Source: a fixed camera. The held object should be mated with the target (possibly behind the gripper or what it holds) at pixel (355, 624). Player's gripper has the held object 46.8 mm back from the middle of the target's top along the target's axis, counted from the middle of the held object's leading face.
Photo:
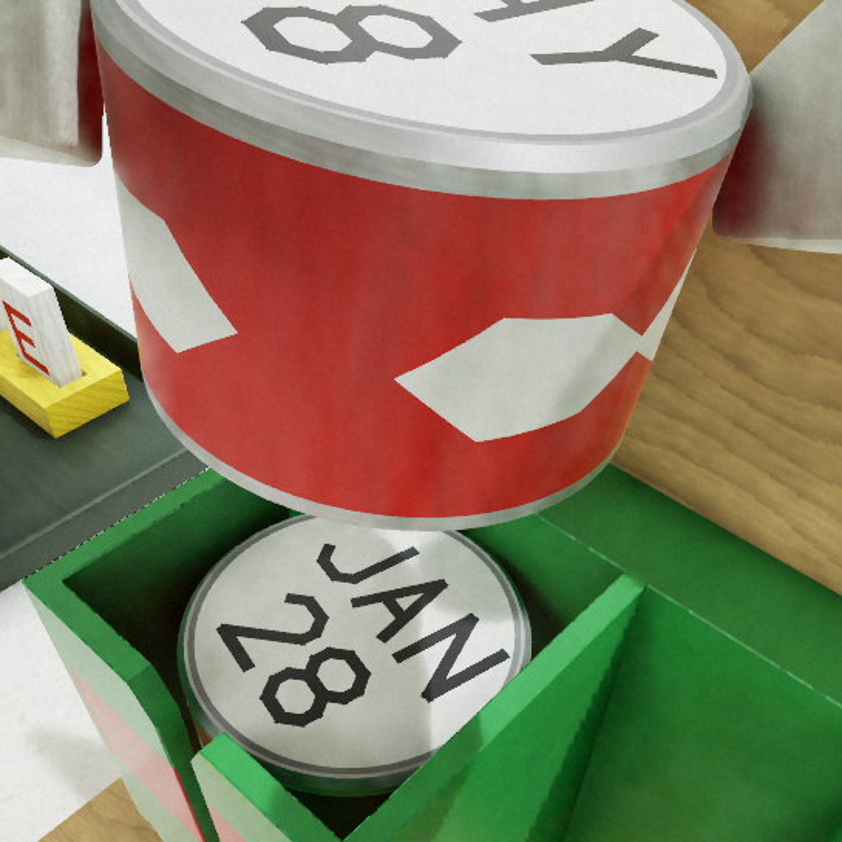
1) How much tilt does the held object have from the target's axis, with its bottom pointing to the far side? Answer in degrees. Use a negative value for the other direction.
+1
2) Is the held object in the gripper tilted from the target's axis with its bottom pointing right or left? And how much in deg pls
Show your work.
Bottom at (393, 364)
30 mm back along its center line: (428, 77)
If it were straight, that would be at (389, 73)
The difference has a component of 38.0 px right
At about 11.5 px/mm, that's 38.0 / 11.5 = 3.3 mm
Its back end leans asin(3.3 / 30) = 6° that way, so its bottom points left
Final answer: 6° left
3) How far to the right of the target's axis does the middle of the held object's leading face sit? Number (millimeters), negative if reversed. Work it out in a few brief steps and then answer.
Bottom at (393, 364), target at (355, 624)
Gap along the axis ≈ 46.8 mm
Pushed straight on, it lands at (396, 620)
Its miss has a component of 40.9 px right
Scale that way ≈ 6.54 px/mm
Offset = 40.9 / 6.54 = 6.3 mm
Final answer: +6.3
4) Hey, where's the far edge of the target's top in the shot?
(352, 502)
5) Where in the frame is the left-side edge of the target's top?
(176, 632)
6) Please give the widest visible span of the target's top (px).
352
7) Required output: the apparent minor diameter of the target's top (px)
276
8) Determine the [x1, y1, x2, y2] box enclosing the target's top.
[176, 503, 527, 780]
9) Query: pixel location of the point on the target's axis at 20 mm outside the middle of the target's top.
(349, 533)
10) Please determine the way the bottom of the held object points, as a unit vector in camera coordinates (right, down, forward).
[-0.15, 0.63, 0.76]
